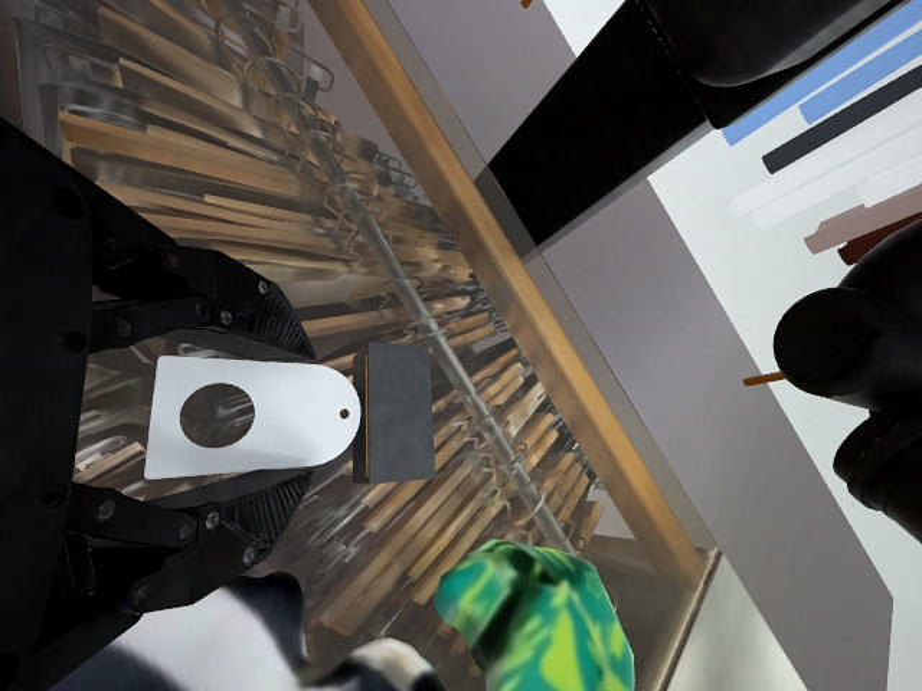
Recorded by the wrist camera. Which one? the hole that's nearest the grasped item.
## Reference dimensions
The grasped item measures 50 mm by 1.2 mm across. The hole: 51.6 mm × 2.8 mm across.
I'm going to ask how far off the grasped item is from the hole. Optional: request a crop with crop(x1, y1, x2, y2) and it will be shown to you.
crop(80, 270, 440, 630)
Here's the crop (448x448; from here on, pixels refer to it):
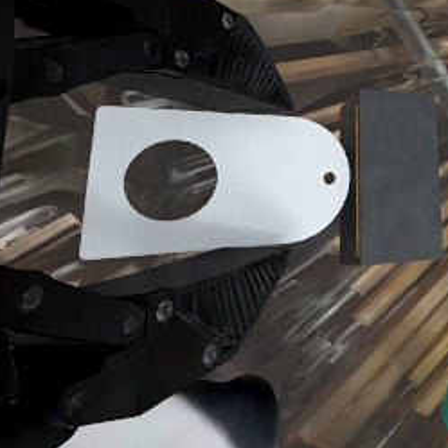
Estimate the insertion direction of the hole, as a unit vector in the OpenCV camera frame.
[0.86, 0.08, 0.50]
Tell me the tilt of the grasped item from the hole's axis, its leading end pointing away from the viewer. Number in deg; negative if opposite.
4
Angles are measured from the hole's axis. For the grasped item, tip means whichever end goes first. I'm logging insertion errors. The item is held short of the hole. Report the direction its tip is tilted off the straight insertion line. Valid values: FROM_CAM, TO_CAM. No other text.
FROM_CAM
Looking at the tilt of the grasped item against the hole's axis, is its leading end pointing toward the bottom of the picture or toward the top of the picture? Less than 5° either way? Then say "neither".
neither
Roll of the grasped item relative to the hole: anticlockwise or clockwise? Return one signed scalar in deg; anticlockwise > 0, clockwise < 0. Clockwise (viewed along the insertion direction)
-7
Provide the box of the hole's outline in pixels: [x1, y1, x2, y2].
[355, 117, 358, 240]
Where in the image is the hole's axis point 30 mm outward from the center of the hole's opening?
[282, 177]
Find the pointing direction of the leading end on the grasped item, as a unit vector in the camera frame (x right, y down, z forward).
[0.82, 0.09, 0.56]
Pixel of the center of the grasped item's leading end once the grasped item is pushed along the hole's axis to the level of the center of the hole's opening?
[354, 178]
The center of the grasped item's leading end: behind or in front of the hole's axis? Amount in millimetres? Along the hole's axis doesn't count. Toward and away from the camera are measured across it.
Hard to tell from this view: somewhere between 2 mm in front and 9 mm behind. I'd look again from closer, or from another side.
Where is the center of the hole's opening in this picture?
[357, 177]
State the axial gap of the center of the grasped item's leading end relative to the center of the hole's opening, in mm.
2
